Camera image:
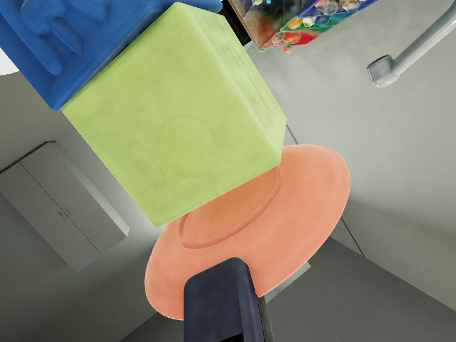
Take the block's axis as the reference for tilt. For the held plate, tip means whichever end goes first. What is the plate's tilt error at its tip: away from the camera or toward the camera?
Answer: The tip is off by 6.6° toward the camera.
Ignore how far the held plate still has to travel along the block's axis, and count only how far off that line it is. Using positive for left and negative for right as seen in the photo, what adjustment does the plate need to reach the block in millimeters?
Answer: -8.0 mm
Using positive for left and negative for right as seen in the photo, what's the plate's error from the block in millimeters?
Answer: +8.0 mm
